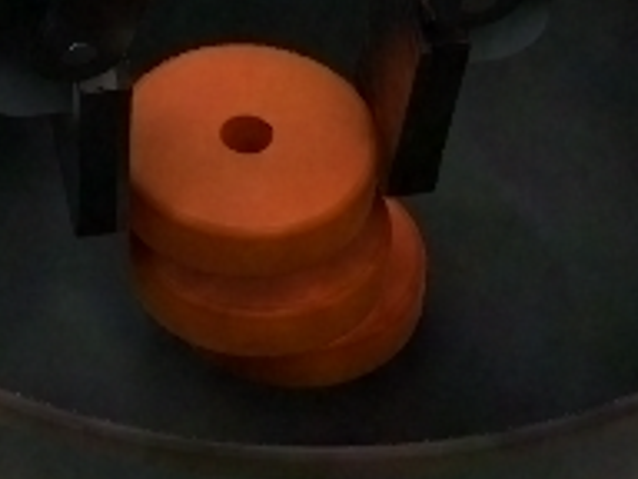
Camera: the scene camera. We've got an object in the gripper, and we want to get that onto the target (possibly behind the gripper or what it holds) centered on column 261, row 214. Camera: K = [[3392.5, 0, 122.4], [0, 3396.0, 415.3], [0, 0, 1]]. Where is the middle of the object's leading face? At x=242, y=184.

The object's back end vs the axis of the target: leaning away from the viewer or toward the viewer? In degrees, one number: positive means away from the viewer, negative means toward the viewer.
-4
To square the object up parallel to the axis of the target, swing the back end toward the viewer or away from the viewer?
away
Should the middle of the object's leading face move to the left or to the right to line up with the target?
right
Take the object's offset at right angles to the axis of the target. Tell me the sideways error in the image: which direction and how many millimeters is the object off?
Left, 2.8 mm
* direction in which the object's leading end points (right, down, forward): [-0.03, 0.63, 0.78]
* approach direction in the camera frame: [-0.01, 0.68, 0.73]
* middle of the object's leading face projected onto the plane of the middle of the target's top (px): x=241, y=203
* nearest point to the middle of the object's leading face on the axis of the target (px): x=262, y=195
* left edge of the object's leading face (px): x=111, y=176
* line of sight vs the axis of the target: 46°
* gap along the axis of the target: 3.6 mm
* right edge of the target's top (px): x=392, y=221
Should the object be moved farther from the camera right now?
No
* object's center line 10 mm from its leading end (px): x=246, y=135
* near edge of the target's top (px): x=256, y=307
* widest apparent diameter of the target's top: 261 px
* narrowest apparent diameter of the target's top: 179 px
